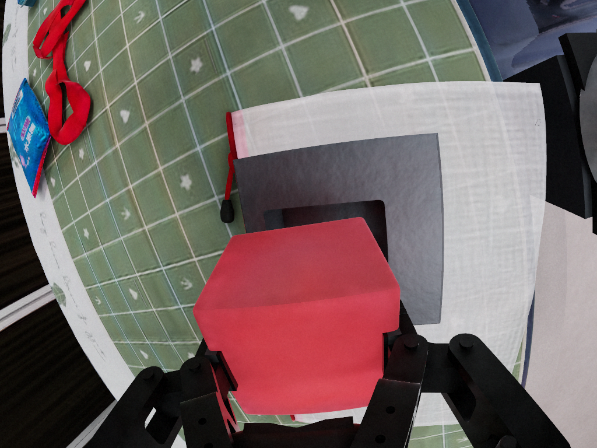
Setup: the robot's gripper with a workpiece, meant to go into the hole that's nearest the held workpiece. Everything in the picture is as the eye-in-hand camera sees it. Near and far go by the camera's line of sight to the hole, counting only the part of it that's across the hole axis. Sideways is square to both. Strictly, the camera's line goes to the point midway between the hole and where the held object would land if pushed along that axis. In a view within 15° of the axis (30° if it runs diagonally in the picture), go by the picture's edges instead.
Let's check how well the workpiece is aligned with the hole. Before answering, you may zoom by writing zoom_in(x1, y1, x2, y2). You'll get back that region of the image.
zoom_in(180, 140, 420, 380)
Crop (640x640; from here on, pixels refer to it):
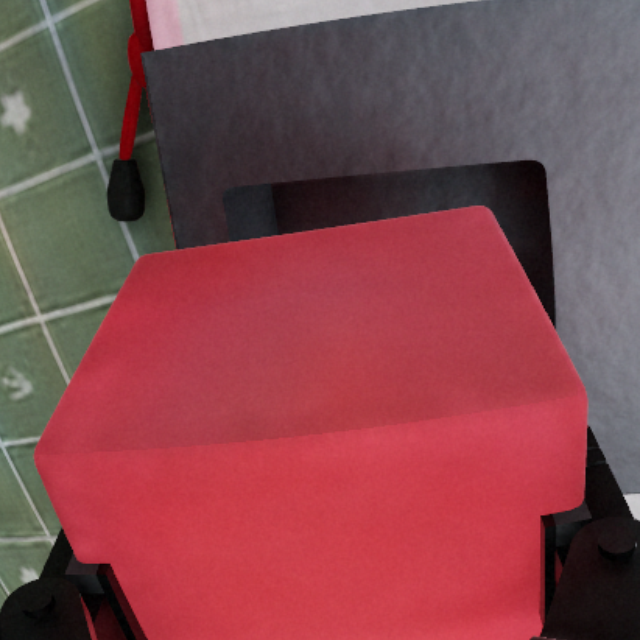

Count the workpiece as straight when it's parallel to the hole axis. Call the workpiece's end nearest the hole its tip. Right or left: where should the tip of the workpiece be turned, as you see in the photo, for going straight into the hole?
right

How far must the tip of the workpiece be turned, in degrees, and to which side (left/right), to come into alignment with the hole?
15 degrees, right

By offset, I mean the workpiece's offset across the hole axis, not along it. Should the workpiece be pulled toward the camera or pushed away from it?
pulled

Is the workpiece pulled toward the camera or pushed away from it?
pushed

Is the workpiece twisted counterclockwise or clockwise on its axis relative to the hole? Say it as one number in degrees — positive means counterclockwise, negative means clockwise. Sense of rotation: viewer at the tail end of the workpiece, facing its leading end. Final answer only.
0

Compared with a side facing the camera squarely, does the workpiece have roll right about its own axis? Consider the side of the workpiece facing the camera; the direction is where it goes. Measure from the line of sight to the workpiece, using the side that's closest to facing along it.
No

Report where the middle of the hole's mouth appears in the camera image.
(394, 326)

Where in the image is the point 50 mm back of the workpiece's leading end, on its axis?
(336, 539)

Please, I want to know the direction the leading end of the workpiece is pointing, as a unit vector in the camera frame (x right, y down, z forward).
[0.02, -0.38, 0.93]

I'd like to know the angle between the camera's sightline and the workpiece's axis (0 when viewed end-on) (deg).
33 degrees

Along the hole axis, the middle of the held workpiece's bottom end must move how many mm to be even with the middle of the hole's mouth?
26 mm

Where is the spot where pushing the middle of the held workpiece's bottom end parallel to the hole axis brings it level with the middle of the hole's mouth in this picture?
(361, 328)
